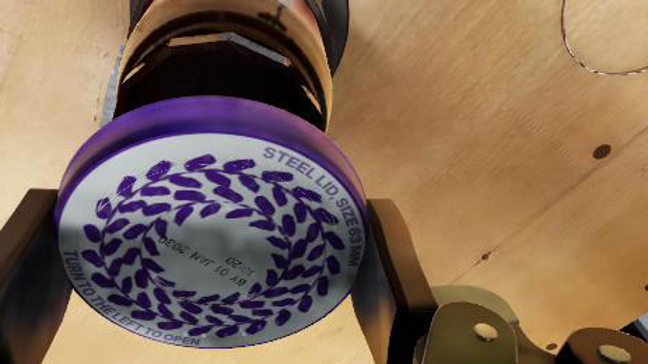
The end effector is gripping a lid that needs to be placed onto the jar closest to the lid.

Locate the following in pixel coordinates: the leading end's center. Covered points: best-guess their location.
[216, 233]

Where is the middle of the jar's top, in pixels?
[217, 151]

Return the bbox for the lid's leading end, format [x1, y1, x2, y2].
[57, 93, 365, 322]

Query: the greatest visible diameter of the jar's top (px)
217 px

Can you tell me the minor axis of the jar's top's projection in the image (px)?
193 px

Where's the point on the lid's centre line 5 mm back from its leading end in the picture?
[216, 249]

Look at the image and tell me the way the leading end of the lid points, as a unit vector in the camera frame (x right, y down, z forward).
[-0.05, -0.71, 0.70]

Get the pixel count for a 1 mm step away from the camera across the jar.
3.2

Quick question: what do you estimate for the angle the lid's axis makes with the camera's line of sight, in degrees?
43°

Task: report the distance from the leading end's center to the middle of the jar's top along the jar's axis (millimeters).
37 mm

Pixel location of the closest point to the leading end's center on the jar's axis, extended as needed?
[204, 229]

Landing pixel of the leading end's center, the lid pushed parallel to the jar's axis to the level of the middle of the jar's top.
[226, 154]

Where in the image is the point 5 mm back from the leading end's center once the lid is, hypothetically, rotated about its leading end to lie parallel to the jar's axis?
[214, 247]

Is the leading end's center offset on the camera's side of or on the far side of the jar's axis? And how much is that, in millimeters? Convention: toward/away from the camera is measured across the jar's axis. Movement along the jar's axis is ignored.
Far side, 1 mm

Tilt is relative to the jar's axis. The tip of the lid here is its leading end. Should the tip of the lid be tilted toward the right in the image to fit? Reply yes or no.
yes

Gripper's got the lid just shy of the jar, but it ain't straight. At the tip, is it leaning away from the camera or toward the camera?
Toward

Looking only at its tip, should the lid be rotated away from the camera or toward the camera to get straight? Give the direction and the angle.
Away from the camera, 6°
